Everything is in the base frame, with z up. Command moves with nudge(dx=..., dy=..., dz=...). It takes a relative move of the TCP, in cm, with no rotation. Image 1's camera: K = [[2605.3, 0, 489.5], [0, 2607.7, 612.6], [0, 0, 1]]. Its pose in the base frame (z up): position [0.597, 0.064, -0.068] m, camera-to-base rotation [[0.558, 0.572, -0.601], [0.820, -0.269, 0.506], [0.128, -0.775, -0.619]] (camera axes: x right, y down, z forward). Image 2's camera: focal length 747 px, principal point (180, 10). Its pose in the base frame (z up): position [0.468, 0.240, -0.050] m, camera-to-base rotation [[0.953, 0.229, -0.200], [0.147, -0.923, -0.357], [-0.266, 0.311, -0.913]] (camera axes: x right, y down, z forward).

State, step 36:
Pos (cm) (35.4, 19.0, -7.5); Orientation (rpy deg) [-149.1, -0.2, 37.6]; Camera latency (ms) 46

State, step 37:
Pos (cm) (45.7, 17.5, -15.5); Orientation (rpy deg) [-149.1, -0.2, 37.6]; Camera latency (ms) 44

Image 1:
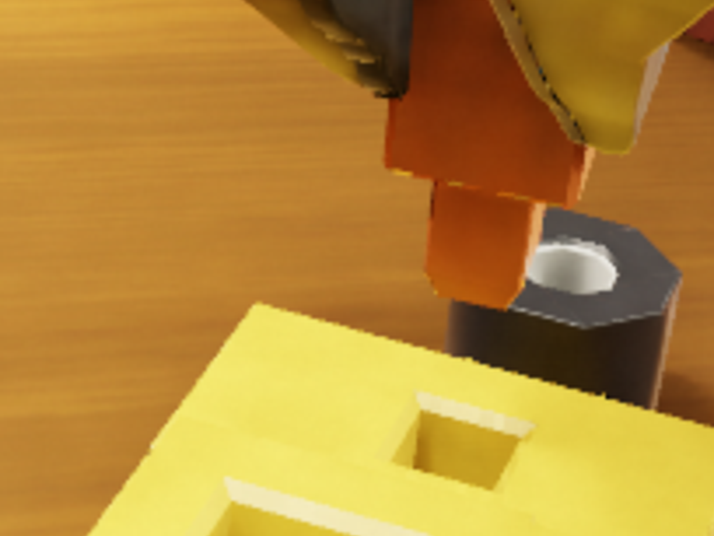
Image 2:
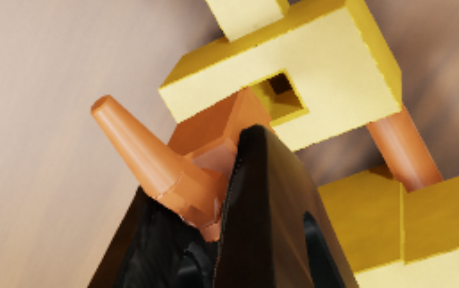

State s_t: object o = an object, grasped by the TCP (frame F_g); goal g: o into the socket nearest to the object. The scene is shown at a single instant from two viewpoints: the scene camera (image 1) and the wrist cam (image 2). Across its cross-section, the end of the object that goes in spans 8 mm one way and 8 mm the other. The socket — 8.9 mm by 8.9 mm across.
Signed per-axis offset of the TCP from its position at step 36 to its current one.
(10.3, -1.5, -8.0)
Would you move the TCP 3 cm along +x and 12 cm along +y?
nudge(dx=3.0, dy=12.0, dz=0.0)
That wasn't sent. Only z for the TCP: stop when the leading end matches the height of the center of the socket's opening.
nudge(dx=0.0, dy=0.0, dz=-1.1)
